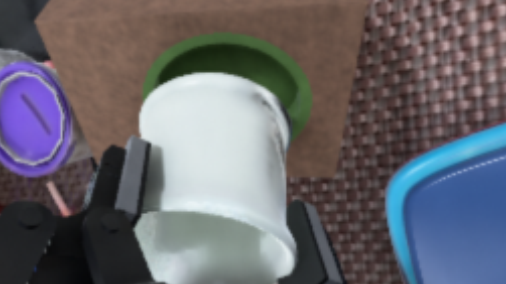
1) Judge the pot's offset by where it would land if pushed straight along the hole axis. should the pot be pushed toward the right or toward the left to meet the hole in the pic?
toward the right
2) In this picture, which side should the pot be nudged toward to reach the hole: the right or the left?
It should be nudged toward the right.
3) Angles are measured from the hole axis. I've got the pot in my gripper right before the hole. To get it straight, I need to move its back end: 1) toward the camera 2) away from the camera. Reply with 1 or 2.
1
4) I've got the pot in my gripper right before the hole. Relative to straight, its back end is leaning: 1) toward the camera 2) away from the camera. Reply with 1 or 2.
2
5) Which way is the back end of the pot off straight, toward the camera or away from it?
Away from the camera, by 4.0°.
